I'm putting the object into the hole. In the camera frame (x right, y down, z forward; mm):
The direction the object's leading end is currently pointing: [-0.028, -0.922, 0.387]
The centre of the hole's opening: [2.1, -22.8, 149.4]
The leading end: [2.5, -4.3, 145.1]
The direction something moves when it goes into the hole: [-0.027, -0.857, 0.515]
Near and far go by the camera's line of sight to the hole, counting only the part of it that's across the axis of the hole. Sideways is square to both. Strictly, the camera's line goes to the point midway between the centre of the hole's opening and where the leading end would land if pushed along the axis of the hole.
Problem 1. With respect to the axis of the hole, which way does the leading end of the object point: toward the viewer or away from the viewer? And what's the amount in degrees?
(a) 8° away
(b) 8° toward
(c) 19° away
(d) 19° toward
b
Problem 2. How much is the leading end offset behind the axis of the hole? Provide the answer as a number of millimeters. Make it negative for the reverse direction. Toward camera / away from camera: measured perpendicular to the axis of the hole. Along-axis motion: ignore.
+5.9
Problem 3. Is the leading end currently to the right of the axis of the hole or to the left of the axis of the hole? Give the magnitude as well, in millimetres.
Left, 0.3 mm
